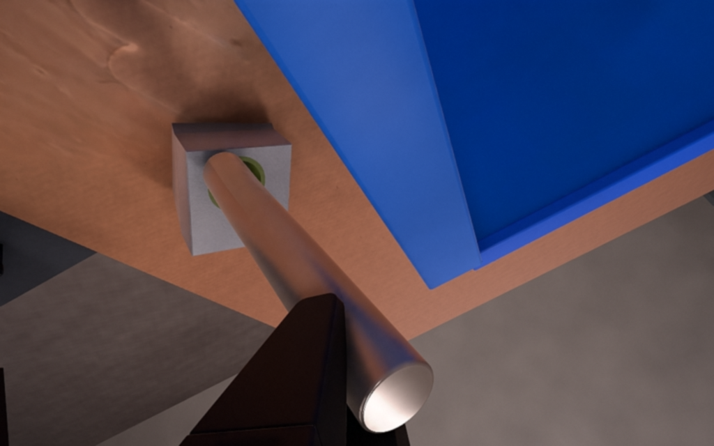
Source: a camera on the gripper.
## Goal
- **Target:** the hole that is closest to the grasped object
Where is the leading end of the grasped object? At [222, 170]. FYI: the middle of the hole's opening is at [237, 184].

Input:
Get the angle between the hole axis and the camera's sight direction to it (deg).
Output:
29
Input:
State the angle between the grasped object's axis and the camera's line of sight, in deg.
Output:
24
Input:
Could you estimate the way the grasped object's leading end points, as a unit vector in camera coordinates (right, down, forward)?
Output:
[-0.48, -0.42, 0.77]
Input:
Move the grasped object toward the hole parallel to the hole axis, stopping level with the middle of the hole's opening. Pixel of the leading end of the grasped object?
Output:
[218, 165]
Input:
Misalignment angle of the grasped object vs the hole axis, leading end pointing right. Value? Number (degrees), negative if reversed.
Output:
+1
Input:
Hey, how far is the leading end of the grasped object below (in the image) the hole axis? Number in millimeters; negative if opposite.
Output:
-11.5
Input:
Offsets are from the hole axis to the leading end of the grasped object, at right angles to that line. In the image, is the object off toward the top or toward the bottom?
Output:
Top
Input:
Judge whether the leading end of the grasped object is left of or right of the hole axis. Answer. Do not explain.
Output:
left
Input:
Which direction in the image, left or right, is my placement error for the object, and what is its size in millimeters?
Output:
Left, 7.1 mm
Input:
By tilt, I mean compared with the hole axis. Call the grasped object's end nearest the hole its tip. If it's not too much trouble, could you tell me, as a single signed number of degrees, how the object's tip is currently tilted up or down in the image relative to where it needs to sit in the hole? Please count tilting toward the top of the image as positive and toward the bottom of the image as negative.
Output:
-3°
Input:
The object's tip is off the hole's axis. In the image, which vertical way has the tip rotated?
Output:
Down
